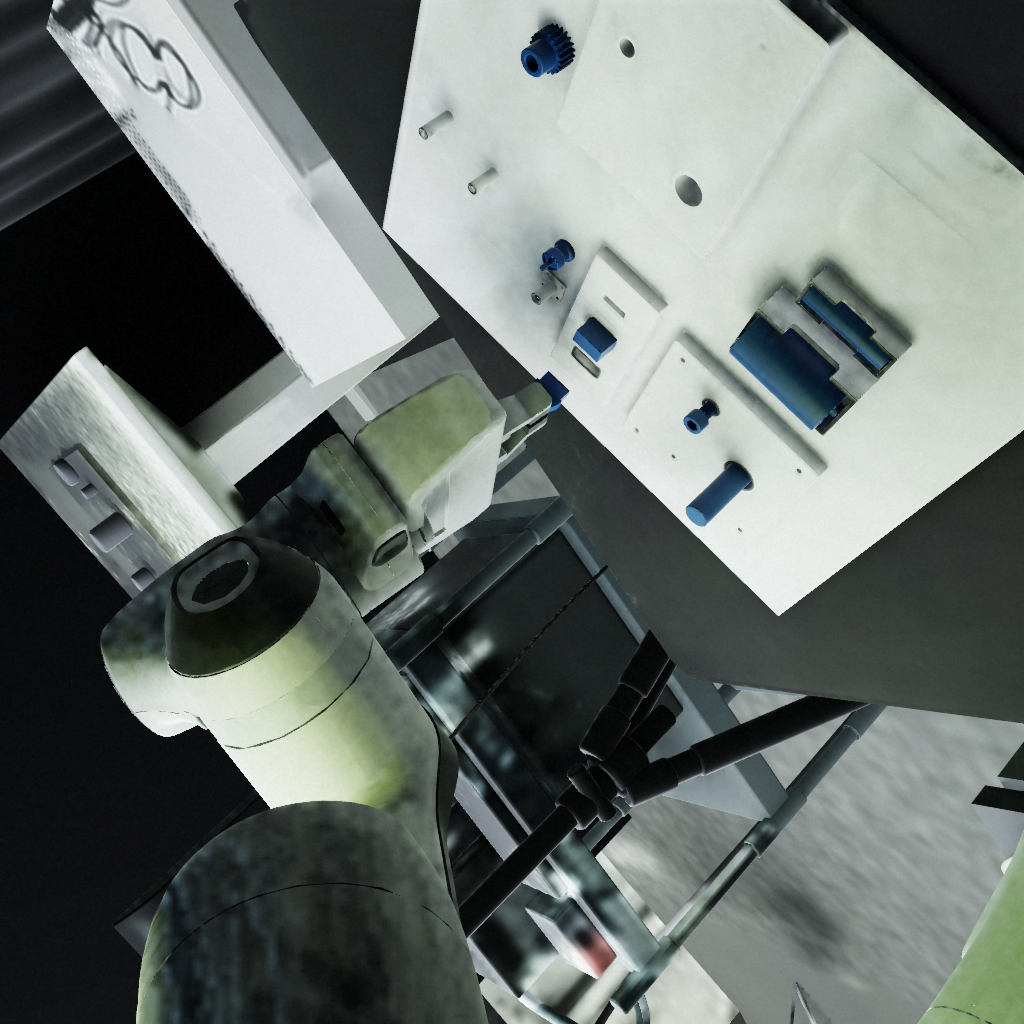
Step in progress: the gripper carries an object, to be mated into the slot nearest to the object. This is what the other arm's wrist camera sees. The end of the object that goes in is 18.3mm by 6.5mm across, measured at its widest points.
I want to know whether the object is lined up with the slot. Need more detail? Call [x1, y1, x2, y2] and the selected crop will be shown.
[530, 310, 630, 410]
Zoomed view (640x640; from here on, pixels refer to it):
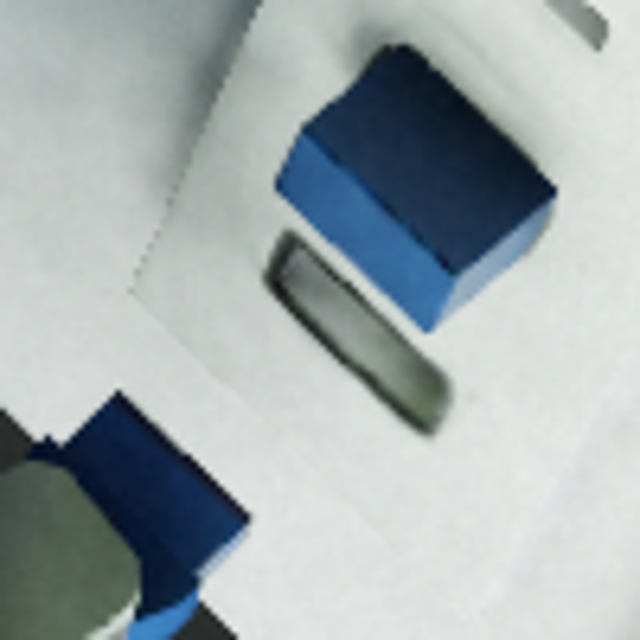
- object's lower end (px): [183, 464]
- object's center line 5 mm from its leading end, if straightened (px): [149, 493]
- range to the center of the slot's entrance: 76.9 cm

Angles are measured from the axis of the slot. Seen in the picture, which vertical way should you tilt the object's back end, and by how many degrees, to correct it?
Up, 4°
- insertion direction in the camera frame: [0.69, -0.60, 0.40]
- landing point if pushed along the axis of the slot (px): [341, 332]

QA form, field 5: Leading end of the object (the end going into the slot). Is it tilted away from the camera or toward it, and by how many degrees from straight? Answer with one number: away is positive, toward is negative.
-11°

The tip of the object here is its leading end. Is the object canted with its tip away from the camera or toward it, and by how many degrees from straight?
Tip toward the camera, 11°
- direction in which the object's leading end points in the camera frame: [0.70, -0.68, 0.21]
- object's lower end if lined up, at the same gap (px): [200, 467]

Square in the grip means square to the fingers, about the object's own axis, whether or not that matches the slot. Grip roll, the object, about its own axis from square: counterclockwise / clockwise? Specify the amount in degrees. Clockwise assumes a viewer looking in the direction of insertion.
0°

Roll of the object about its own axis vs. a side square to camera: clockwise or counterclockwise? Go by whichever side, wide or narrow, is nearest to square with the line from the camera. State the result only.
counterclockwise
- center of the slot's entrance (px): [358, 335]

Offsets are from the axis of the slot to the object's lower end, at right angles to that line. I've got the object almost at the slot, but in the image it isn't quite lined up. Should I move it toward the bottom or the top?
bottom

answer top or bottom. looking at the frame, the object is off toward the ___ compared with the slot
top
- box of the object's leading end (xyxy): [113, 388, 255, 539]
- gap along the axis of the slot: 23.0 mm
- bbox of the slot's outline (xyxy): [272, 240, 445, 429]
